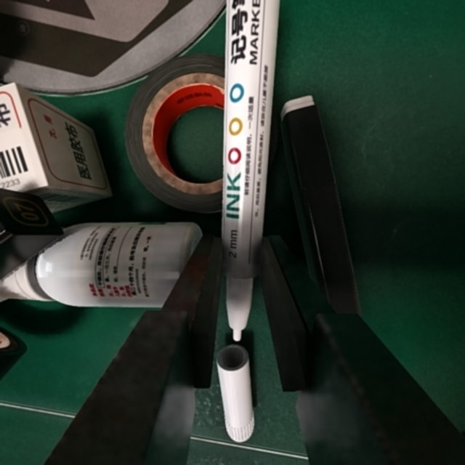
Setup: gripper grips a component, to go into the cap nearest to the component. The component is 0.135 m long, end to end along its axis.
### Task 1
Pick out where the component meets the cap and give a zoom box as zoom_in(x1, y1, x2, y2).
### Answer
zoom_in(170, 280, 320, 430)
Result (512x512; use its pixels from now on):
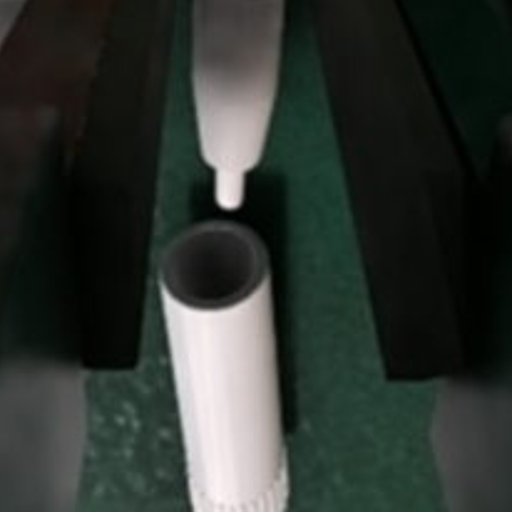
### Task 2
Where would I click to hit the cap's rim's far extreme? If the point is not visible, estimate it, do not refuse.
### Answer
(210, 228)
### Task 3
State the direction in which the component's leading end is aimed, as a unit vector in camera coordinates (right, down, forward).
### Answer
[-0.03, 0.97, 0.25]
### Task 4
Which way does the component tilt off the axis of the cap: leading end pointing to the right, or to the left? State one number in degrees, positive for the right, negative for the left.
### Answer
-7
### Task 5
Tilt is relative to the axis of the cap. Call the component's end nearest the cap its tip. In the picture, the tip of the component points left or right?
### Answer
left
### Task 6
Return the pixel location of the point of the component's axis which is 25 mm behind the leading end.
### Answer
(237, 26)
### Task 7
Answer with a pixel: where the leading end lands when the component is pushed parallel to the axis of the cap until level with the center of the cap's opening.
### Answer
(237, 284)
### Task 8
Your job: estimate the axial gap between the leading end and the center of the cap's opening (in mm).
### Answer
12.0 mm
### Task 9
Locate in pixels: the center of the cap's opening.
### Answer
(213, 261)
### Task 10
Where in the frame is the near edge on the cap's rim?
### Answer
(217, 298)
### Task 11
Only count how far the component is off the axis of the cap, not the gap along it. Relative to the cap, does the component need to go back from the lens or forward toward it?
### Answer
Back from the lens, 4.1 mm.
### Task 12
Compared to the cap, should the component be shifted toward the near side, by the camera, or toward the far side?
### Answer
Toward the far side, 4.1 mm.
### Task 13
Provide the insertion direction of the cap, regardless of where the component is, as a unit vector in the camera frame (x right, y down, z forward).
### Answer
[0.09, 0.97, 0.22]
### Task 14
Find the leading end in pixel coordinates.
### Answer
(229, 205)
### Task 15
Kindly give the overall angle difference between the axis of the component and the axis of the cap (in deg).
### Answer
7 degrees
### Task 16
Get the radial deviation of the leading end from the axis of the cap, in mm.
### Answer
4.9 mm
